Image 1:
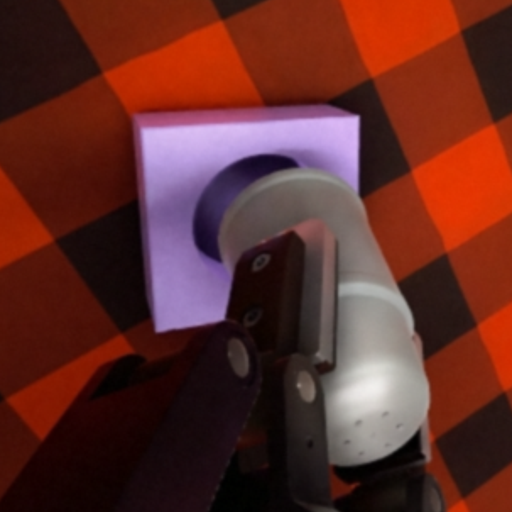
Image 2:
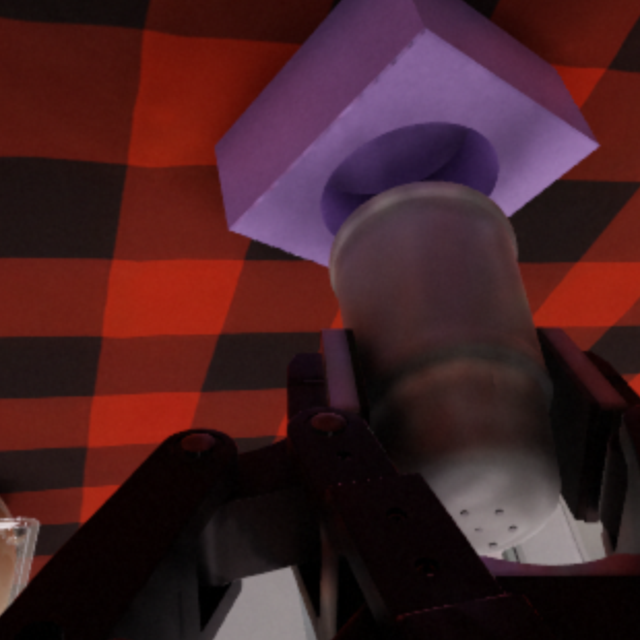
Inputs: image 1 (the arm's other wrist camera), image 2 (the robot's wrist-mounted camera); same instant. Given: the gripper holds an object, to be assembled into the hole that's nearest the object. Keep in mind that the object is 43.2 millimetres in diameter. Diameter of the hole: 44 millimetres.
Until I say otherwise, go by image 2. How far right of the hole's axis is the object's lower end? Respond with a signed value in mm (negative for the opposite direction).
-3

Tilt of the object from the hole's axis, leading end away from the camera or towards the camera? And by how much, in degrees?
Away, 16°

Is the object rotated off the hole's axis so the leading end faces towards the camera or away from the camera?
Away

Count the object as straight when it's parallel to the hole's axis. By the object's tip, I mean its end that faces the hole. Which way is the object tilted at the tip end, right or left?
Right

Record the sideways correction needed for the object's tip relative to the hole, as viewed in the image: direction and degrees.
Left, 4°

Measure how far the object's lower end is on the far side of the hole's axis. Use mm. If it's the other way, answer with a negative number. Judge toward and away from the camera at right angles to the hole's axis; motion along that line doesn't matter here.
4
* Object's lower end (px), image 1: (293, 231)
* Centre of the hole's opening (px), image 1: (264, 222)
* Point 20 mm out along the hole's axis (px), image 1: (283, 243)
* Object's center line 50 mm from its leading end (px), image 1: (341, 353)
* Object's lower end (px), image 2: (420, 257)
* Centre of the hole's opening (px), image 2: (409, 192)
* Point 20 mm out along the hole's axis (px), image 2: (432, 256)
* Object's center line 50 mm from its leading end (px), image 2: (457, 423)
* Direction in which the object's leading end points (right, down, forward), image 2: [-0.01, -0.64, 0.76]
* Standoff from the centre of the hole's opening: 17 mm
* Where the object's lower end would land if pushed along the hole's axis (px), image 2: (402, 205)
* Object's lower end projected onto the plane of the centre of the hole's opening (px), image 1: (277, 215)
